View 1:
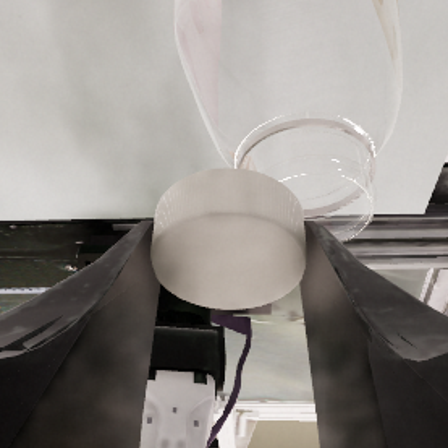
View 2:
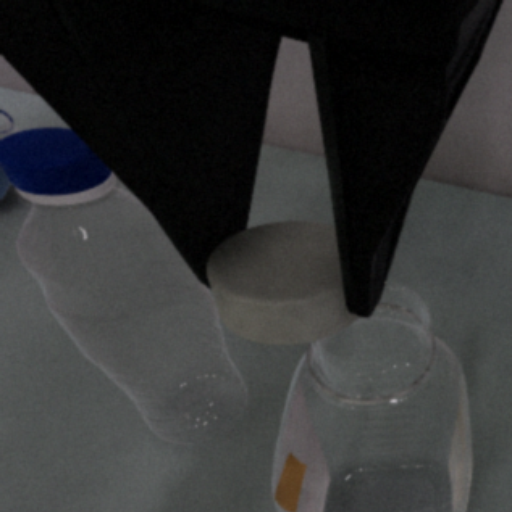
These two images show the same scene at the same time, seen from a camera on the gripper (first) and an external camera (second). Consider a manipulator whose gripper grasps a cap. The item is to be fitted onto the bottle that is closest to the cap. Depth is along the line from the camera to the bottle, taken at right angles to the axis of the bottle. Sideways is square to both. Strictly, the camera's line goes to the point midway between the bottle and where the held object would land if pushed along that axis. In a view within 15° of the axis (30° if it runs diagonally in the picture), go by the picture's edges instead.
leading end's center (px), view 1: [229, 223]
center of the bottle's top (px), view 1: [309, 215]
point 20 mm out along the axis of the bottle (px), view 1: [316, 274]
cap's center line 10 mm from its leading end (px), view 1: [228, 250]
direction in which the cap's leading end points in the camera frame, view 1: [0.03, -0.70, 0.71]
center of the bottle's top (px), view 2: [371, 318]
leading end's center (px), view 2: [298, 296]
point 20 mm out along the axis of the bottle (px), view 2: [366, 273]
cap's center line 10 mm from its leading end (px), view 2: [294, 271]
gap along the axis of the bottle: 2.9 mm
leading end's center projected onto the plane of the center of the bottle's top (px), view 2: [300, 302]
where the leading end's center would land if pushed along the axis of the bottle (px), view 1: [229, 215]

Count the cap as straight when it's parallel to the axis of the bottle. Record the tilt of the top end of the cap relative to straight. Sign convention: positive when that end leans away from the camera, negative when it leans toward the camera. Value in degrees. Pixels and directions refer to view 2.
5°

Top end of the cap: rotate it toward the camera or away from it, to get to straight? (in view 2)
Toward

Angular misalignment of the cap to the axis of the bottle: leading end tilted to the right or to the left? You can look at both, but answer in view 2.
left

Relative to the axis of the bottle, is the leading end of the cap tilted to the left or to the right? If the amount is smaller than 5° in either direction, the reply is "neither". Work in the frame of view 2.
neither

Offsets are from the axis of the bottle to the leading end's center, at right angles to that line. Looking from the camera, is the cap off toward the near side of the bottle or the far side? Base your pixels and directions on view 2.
Far side

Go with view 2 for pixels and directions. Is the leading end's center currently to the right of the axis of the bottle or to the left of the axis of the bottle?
left

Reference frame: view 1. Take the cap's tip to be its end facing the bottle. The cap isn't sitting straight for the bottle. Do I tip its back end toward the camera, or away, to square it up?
Away

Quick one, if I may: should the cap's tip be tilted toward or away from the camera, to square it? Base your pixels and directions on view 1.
Toward

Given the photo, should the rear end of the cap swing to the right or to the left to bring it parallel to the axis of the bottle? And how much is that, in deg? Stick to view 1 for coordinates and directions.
0°
